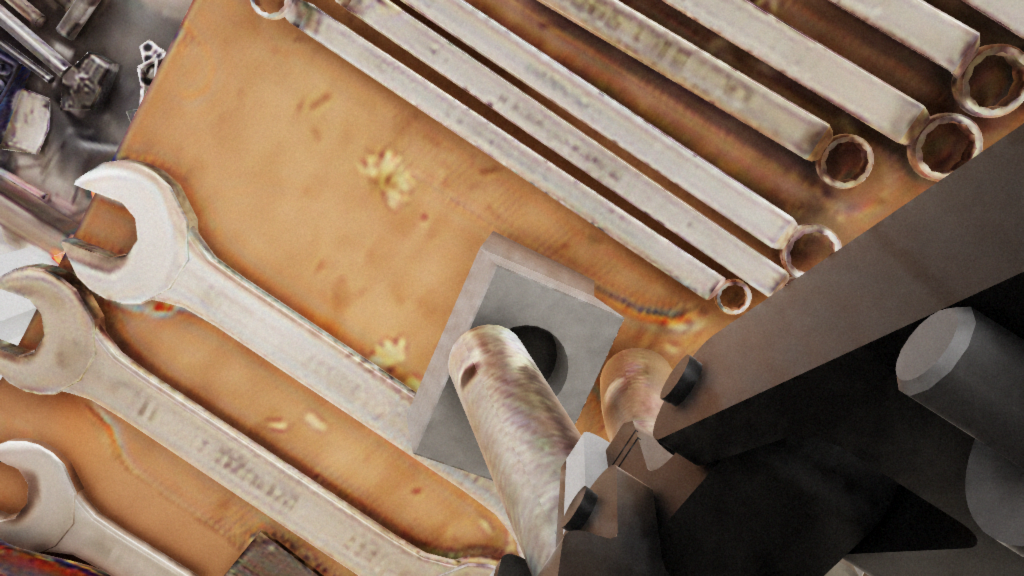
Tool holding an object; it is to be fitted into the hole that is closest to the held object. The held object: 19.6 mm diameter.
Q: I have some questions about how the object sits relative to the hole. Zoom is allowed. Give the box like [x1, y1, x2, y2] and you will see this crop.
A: [350, 280, 630, 560]
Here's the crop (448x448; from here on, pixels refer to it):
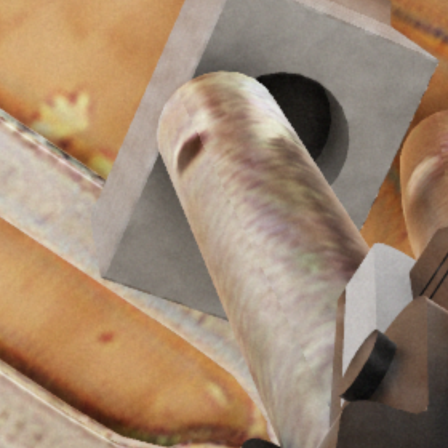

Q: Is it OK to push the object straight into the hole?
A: Not yet. Swing the object's tail end 5.5 deg toward the top of the picture, pivoting on its leading end. Shift the object 10.6 mm right and 4.3 mm toward the bottom of the picture. Then guide it straight in.
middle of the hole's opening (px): [278, 143]
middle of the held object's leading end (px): [219, 130]
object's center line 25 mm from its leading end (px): [254, 199]
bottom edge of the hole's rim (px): [278, 212]
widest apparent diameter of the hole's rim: 146 px
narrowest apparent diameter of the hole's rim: 136 px
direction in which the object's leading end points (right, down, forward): [-0.22, -0.29, 0.93]

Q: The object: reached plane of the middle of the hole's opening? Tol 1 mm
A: no
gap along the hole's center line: 5.2 mm
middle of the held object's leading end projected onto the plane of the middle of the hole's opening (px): [214, 121]
